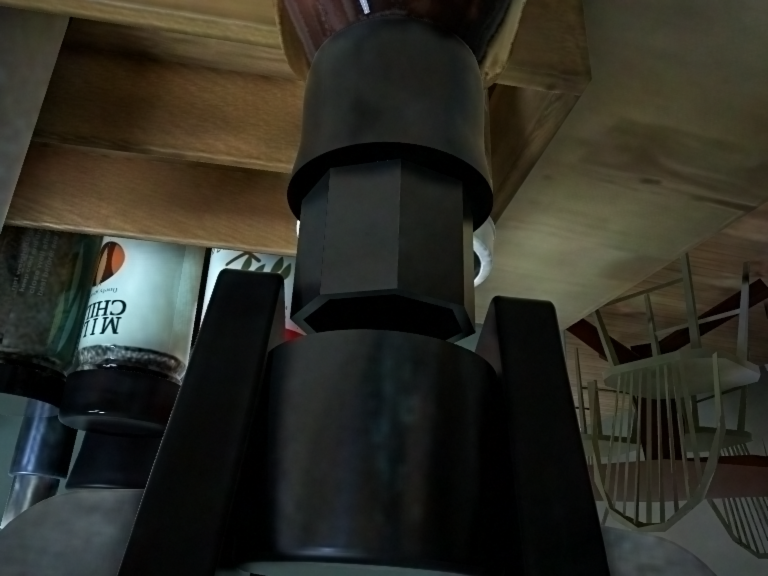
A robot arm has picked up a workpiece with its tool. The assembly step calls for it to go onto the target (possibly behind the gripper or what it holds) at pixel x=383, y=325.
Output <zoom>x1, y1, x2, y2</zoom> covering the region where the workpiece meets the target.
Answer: <zoom>150, 106, 620, 576</zoom>
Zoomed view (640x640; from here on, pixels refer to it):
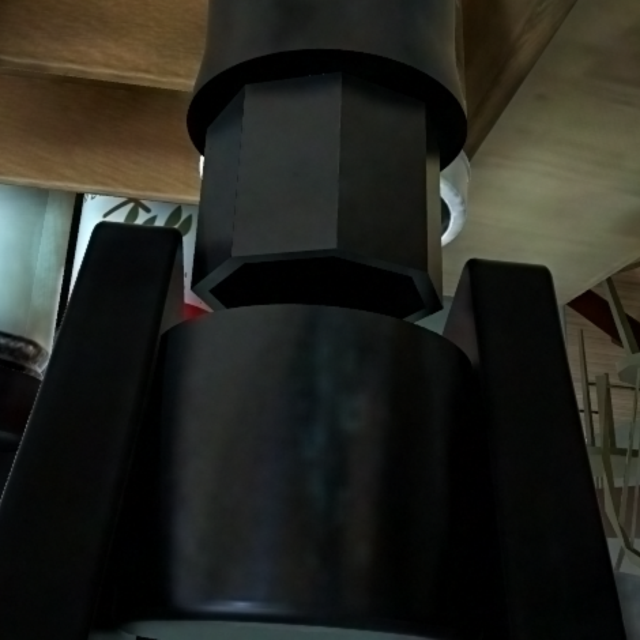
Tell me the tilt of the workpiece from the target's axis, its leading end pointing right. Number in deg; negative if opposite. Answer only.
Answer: +1
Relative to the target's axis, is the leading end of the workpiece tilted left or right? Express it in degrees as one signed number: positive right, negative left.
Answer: +1
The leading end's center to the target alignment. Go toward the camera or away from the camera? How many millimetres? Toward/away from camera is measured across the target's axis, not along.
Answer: 0.6 mm away
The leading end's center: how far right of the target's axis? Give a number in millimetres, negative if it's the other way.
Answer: -0.3
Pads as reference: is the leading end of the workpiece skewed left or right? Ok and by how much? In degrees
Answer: 1 degree left
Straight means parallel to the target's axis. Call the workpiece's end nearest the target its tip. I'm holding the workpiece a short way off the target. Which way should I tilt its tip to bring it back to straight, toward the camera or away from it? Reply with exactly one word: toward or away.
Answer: toward
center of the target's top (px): (318, 299)
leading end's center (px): (311, 371)
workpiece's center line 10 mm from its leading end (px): (303, 495)
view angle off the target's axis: 69 degrees
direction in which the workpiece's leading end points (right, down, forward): [0.06, -0.88, 0.47]
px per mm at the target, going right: 11.7
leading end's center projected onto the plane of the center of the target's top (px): (315, 297)
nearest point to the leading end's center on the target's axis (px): (315, 373)
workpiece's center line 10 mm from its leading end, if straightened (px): (306, 497)
